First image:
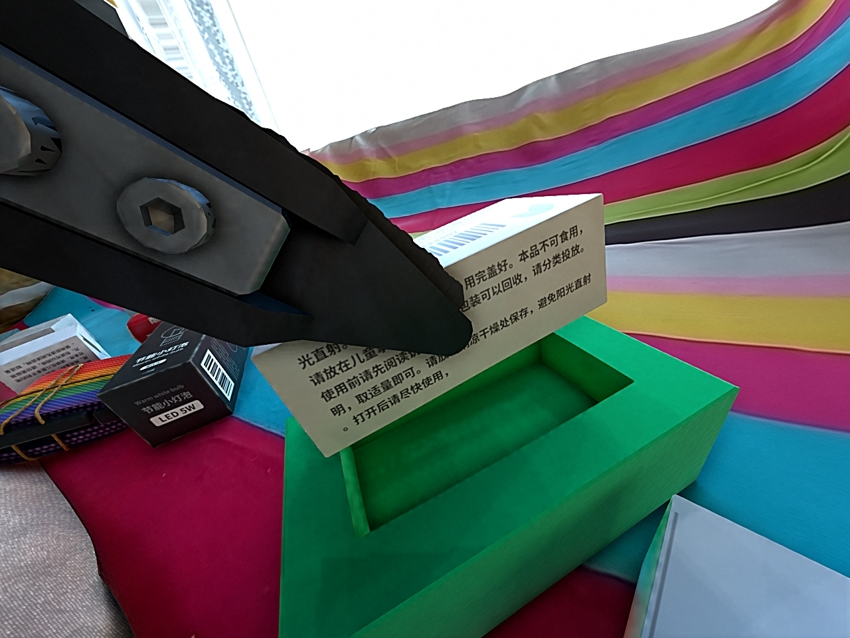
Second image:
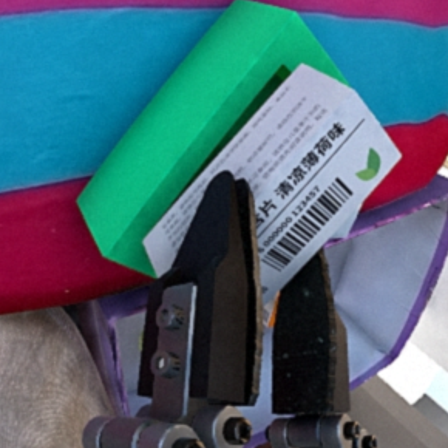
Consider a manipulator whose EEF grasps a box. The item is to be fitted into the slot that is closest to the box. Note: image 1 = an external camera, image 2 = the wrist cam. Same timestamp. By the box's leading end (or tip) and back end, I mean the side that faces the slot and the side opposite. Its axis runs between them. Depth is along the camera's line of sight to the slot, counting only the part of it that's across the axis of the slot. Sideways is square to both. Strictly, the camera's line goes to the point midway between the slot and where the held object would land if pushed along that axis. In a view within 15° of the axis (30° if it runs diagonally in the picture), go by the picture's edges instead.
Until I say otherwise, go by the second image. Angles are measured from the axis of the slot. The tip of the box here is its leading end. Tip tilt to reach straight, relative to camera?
5° toward the camera.
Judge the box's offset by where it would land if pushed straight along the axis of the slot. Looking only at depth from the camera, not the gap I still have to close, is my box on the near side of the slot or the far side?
It's on the near side.
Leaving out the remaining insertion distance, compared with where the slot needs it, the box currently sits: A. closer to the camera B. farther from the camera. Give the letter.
A
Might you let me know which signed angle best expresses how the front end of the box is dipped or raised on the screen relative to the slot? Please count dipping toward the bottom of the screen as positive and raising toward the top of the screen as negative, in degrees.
-5°
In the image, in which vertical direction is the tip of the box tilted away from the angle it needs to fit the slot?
Up
